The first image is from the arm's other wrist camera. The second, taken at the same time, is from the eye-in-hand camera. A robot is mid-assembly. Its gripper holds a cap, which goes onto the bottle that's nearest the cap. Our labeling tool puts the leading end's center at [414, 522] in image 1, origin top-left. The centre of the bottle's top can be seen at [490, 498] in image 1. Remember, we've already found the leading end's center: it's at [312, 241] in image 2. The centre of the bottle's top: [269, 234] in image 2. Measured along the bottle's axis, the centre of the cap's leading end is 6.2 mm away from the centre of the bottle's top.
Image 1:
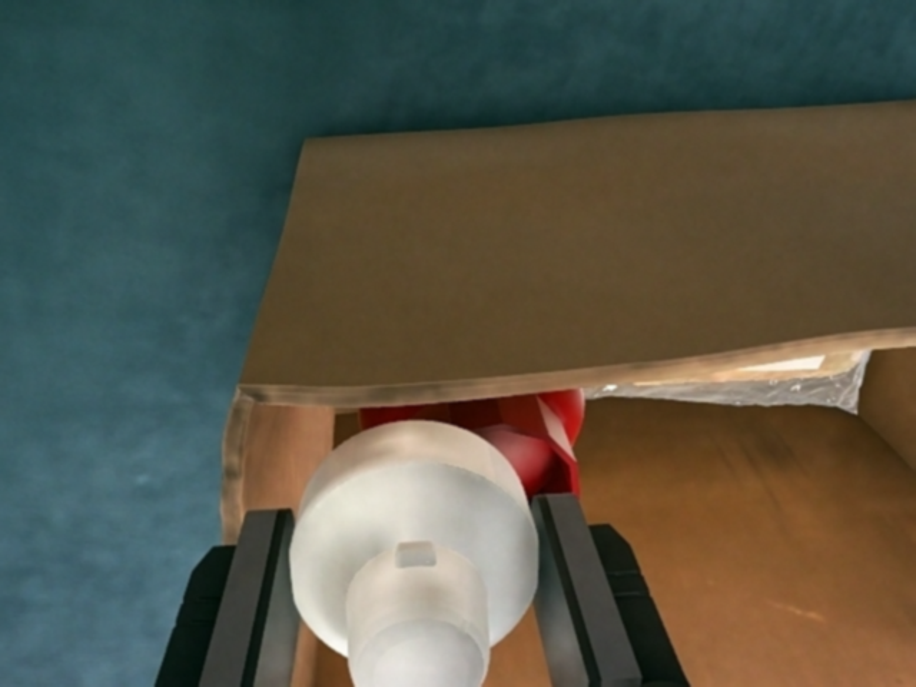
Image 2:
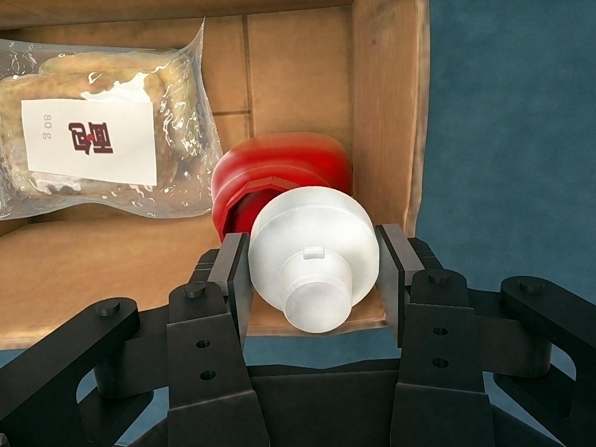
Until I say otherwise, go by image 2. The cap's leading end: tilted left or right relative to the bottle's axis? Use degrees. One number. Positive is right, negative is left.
-4

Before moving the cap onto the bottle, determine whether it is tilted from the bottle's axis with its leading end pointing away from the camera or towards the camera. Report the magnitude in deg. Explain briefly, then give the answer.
Leading end at [312, 241]
30 mm back along its center line: [316, 295]
If it were straight, that would be at [312, 277]
The difference has a component of 19.1 px away from the camera
At about 3.29 px/mm, that's 19.1 / 3.29 = 5.8 mm
Its tail end leans asin(5.8 / 30) = 11° that way, so its leading end points towards the camera
So: 11° towards

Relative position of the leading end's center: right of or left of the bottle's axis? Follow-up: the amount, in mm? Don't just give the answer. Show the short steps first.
Leading end at [312, 241], bottle at [269, 234]
Gap along the axis ≈ 6.2 mm
Pushed straight on, it lands at [312, 236]
Its miss has a component of 42.9 px right
Scale that way ≈ 2.87 px/mm
Offset = 42.9 / 2.87 = 14.9 mm
So: 14.9 mm right
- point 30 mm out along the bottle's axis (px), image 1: [518, 632]
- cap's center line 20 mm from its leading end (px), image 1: [417, 594]
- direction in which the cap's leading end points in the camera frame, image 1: [-0.08, -0.34, 0.94]
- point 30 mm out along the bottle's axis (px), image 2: [260, 266]
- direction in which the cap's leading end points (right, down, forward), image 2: [-0.01, -0.48, 0.88]
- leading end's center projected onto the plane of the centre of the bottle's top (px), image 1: [412, 498]

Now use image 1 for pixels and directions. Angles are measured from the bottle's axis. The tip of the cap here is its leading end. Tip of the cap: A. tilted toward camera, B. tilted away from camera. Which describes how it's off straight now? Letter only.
B

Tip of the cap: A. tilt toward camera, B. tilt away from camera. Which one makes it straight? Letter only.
A
